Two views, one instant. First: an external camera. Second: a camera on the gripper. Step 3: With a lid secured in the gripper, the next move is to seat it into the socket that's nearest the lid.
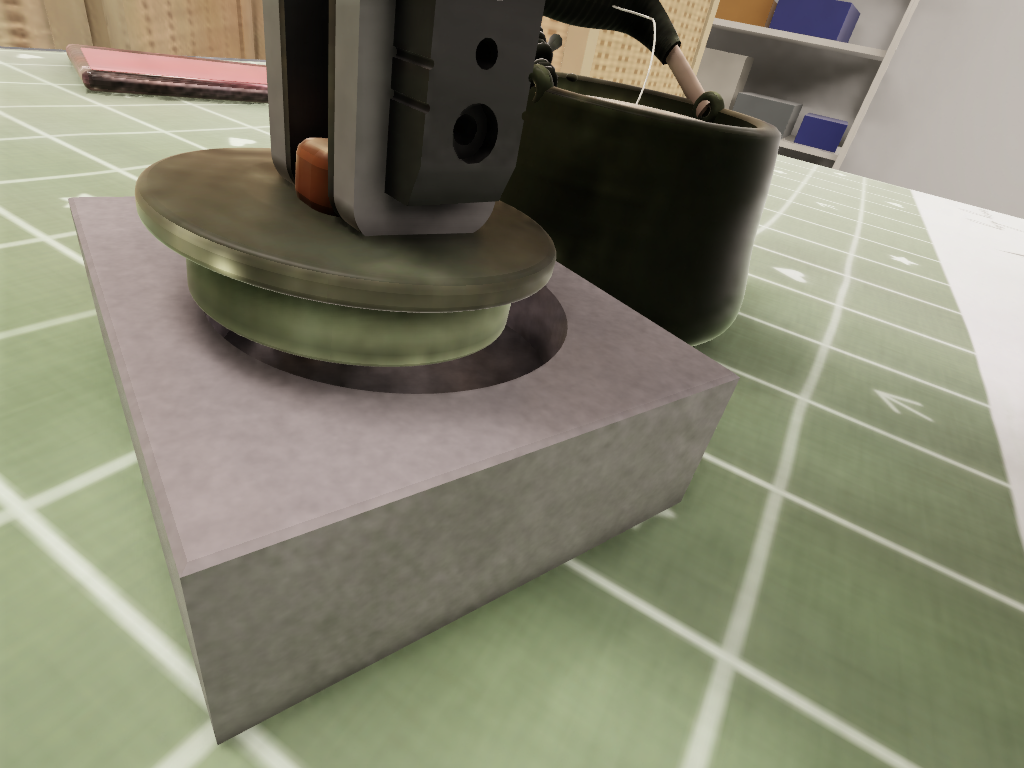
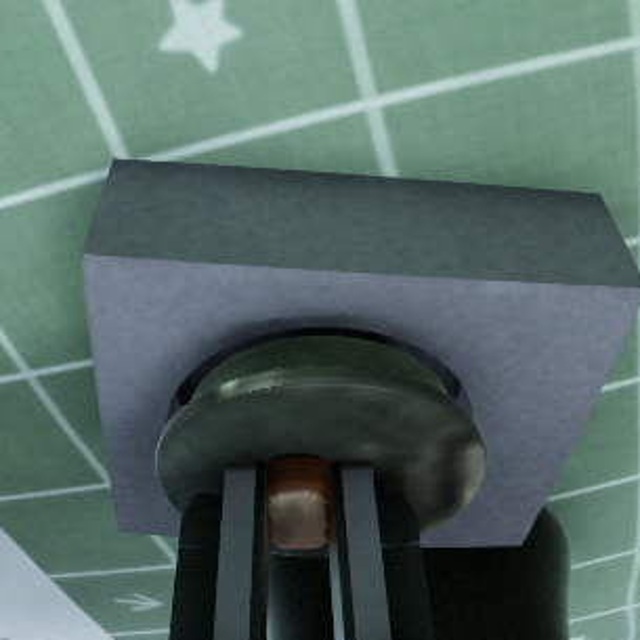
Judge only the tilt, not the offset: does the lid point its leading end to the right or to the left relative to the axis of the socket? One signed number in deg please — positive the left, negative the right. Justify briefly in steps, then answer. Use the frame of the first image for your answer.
Leading end at (360, 289)
10 mm back along its center line: (365, 230)
If it were straight, that would be at (362, 230)
The difference has a component of 3.8 px to the right
At about 6.72 px/mm, that's 3.8 / 6.72 = 0.6 mm
Its tail end leans asin(0.6 / 10) = 3° that way, so its leading end points to the left
Answer: 3
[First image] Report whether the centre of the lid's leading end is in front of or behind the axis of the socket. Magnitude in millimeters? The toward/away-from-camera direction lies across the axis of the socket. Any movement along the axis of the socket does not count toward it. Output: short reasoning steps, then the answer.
The first image: leading end at (360, 289), socket at (397, 292)
The second image: leading end at (320, 420), socket at (320, 437)
Let g be the gap along the axis, d the offset away from the first image's camera, and s the offset to the right in the first image
s ≈ -6.2 mm
In the first image it looks -0.1 mm out along the axis: 0.9 g + 0.43 d + 0.01 s = -0.1
In the second image it looks 0.1 mm across the axis (right is positive): 0.84 d - 0.55 s = 0.1
Solving: g = 1.8 mm, d = -3.9 mm
Answer: 3.9 mm in front
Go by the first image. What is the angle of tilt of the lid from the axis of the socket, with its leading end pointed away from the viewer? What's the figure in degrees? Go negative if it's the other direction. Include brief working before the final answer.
If it were straight, the lid would be seen about 65° from end-on
It's seen about 66° from end-on
Its tail end leans 66 - 65 = 1° away from the viewer, so its leading end points toward the viewer
Answer: -1
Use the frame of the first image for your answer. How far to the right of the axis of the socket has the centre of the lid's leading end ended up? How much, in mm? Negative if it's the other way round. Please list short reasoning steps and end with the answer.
Leading end at (360, 289), socket at (397, 292)
Gap along the axis ≈ 1.8 mm
Pushed straight in, it lands at (359, 299)
Its miss has a component of 37.6 px to the left
Scale that way ≈ 6.07 px/mm
Offset = 37.6 / 6.07 = 6.2 mm
Answer: -6.2
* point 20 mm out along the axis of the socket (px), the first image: (406, 174)
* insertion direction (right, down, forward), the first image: [-0.18, 0.82, 0.54]
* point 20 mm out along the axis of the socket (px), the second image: (322, 522)
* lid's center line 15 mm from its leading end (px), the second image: (321, 488)
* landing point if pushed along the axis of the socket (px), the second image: (320, 413)
